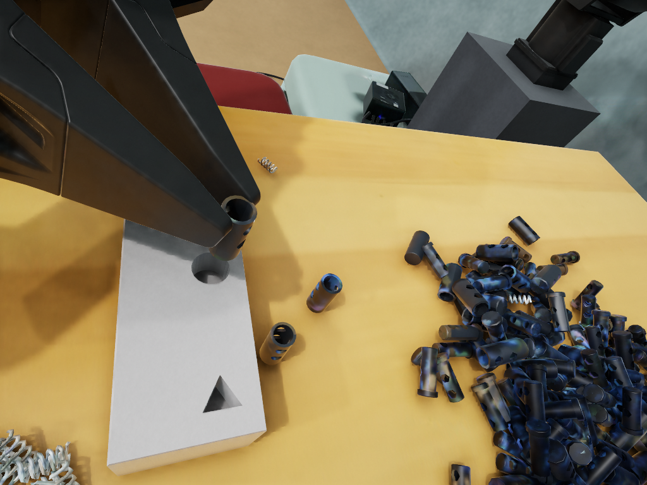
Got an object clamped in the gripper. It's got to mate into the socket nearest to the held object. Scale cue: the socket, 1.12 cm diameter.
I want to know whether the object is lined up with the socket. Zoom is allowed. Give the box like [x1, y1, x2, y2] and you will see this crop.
[160, 180, 310, 330]
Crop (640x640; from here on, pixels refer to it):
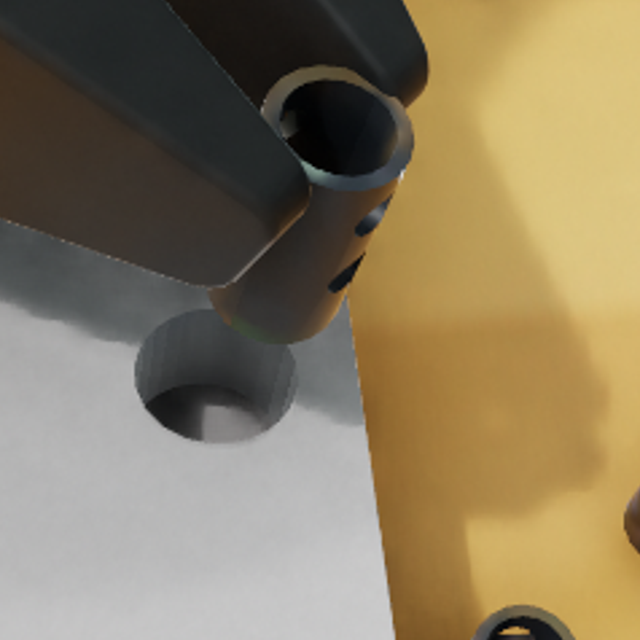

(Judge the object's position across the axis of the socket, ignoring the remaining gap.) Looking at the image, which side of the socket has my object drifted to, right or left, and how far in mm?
Right, 2.3 mm

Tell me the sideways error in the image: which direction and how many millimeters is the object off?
Right, 2.3 mm

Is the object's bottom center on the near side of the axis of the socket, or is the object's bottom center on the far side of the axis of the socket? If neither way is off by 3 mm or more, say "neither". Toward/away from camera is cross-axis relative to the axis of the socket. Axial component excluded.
neither

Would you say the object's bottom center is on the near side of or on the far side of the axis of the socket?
near side

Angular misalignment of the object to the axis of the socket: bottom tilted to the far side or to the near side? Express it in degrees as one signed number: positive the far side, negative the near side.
+3

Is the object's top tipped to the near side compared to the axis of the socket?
yes

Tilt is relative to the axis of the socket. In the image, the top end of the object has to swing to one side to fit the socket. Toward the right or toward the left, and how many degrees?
Toward the left, 5°

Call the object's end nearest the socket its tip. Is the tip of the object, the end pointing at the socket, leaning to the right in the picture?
No
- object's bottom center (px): [273, 289]
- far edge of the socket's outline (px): [232, 310]
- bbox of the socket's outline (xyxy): [134, 309, 297, 443]
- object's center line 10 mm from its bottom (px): [307, 205]
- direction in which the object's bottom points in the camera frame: [-0.41, 0.51, 0.75]
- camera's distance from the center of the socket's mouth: 11.6 cm
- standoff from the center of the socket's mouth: 15.0 mm
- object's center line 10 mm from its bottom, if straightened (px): [295, 195]
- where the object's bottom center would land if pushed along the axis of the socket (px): [245, 406]
